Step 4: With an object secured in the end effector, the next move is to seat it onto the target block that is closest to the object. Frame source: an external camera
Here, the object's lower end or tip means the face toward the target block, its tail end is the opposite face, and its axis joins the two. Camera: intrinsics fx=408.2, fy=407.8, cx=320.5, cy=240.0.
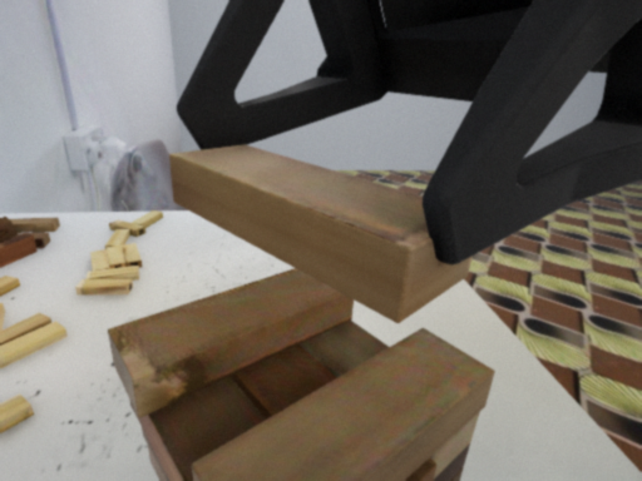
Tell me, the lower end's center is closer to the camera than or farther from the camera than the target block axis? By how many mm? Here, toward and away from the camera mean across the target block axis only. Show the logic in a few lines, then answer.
Lower end at (297, 234), target block at (297, 386)
Gap along the axis ≈ 46.2 mm
Pushed straight on, it lands at (293, 393)
Its miss has a component of 7.2 px closer to the camera
Scale that way ≈ 2.78 px/mm
Offset = 7.2 / 2.78 = 2.6 mm
=> closer, 2.6 mm
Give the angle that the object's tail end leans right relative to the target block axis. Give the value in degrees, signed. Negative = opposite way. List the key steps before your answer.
Lower end at (297, 234)
10 mm back along its center line: (298, 190)
If it were straight, that would be at (298, 190)
The difference has a component of 0.1 px right
At about 4.8 px/mm, that's 0.1 / 4.8 = 0.0 mm
Its tail end leans asin(0.0 / 10) = 0° that way
=> 0
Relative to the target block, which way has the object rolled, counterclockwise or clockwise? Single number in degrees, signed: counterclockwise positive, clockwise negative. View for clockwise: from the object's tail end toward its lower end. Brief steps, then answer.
Across its lower end, its midline runs from (255, 248) to (331, 222)
Matched to the target block, that would run from (253, 246) to (334, 223)
So it's rolled about 5° counterclockwise
=> 5
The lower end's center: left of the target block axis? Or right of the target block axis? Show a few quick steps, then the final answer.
Lower end at (297, 234), target block at (297, 386)
Gap along the axis ≈ 46.2 mm
Pushed straight on, it lands at (293, 393)
Its miss has a component of 4.0 px left
Scale that way ≈ 3.73 px/mm
Offset = 4.0 / 3.73 = 1.1 mm
=> left
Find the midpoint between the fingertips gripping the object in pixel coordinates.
(280, 171)
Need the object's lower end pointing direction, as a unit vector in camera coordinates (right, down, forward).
[-0.05, 0.91, 0.41]
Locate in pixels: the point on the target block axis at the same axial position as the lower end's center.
(302, 229)
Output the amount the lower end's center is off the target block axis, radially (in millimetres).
2.8 mm
